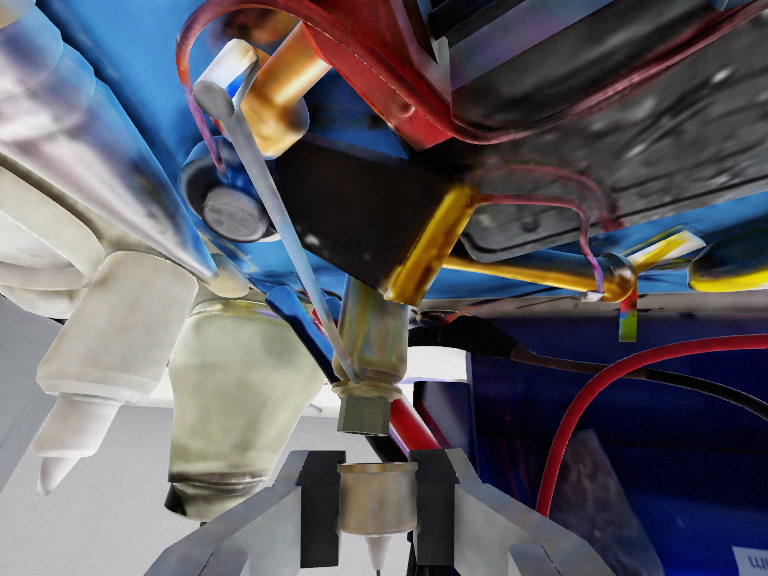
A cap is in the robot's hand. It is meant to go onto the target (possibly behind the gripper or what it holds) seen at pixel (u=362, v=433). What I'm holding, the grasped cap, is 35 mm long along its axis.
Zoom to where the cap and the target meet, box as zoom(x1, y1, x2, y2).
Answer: zoom(240, 366, 450, 576)
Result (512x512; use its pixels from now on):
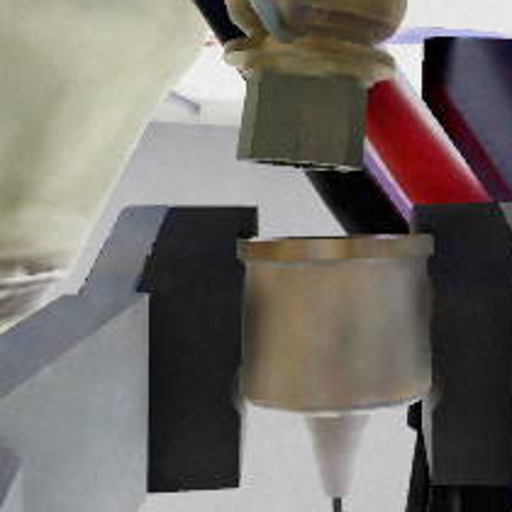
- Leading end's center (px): [335, 237]
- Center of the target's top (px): [299, 165]
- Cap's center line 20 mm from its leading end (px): [336, 505]
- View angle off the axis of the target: 87.2°
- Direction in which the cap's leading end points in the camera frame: [-0.02, -0.87, 0.50]
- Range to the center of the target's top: 8.7 cm
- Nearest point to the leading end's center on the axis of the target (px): [292, 232]
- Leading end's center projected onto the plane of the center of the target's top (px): [340, 167]
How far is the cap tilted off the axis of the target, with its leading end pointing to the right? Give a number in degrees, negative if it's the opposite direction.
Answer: -5.3
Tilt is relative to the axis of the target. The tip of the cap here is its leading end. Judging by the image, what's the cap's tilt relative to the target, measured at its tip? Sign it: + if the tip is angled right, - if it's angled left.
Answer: -5.3°
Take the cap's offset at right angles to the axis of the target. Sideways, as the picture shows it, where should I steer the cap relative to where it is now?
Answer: Further left
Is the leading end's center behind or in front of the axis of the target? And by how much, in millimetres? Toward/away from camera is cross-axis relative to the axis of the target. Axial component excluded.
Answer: Can't tell exactly from this view: probably between 19.0 mm in front and 0.0 mm. A closer look or another angle would help.
